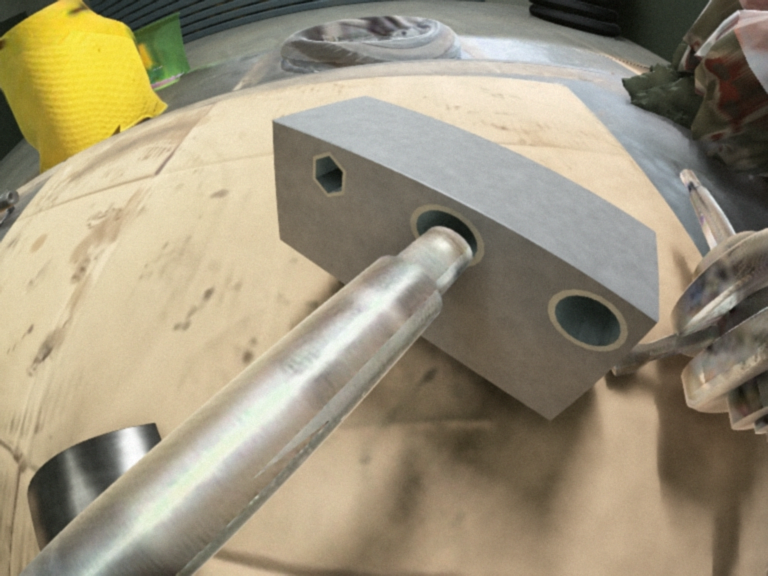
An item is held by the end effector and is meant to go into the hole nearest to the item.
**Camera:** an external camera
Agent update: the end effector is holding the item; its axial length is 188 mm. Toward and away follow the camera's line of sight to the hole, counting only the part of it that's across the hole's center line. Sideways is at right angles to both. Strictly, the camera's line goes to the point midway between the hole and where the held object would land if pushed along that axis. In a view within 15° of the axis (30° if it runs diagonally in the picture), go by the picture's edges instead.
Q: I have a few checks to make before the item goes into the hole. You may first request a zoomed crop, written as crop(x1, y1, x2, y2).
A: crop(250, 140, 620, 510)
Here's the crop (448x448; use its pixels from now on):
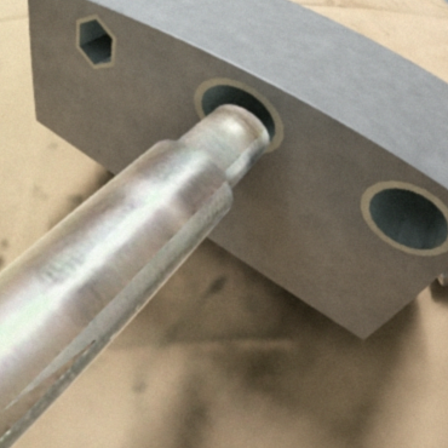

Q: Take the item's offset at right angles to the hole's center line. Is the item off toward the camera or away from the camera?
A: toward the camera

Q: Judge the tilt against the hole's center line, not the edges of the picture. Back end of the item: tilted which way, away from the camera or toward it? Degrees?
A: Away from the camera, 2°

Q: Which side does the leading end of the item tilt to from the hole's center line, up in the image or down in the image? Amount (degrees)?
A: 0°
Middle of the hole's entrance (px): (237, 116)
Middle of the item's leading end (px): (241, 128)
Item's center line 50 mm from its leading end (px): (31, 326)
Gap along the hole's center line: 6 mm
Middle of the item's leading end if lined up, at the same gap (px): (222, 129)
